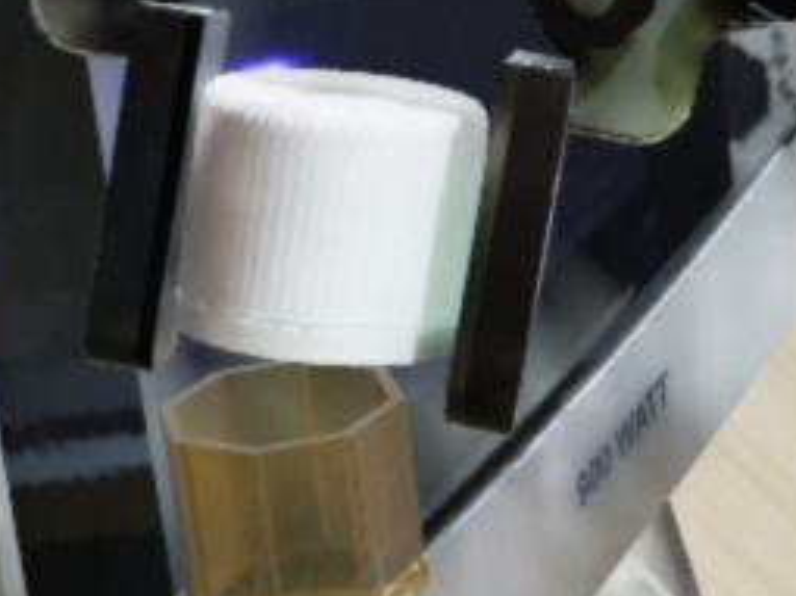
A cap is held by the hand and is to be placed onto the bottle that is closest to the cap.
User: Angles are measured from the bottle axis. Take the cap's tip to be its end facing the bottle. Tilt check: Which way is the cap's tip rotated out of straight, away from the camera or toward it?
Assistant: The tip is rotated 7° toward the camera.
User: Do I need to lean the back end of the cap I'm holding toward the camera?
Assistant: Yes.
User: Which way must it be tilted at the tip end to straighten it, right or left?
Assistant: right
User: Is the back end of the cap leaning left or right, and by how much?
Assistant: Right, 12°
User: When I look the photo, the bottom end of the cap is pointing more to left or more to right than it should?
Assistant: left
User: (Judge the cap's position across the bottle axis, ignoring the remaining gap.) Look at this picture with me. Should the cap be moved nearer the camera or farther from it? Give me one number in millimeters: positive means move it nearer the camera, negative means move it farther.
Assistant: +2.2 mm
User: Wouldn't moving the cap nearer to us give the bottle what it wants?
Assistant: Yes
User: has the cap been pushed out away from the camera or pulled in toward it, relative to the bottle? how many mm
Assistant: pushed out away from the camera, 2.2 mm
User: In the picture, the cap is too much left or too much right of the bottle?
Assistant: Too much right
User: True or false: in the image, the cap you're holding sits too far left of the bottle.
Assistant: False
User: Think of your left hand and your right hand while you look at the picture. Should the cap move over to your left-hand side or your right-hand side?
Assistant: It should move over to the left-hand side.
